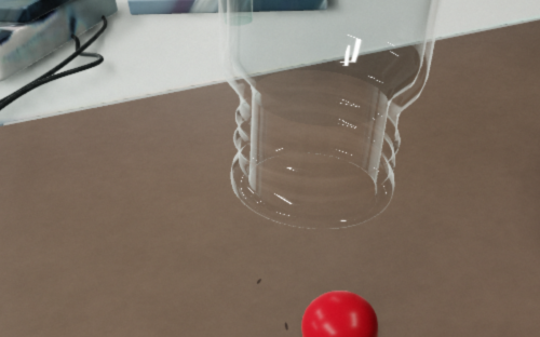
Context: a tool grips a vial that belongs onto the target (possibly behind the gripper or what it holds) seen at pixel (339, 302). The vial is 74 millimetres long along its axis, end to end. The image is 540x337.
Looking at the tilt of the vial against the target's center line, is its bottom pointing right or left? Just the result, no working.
left

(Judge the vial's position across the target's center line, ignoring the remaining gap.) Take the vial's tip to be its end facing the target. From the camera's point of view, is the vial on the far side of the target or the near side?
The far side

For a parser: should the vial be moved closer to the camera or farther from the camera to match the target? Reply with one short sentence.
It should be moved closer to the camera.

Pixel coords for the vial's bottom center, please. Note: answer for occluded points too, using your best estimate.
(312, 186)

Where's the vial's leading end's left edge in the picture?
(231, 180)

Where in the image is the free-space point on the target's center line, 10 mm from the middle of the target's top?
(337, 254)

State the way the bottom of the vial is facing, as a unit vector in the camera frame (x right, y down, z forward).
[-0.09, 0.82, 0.57]

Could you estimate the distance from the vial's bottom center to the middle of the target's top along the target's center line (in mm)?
21.3 mm

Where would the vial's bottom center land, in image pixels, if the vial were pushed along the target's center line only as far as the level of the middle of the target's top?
(318, 295)

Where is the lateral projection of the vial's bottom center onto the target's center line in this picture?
(335, 193)
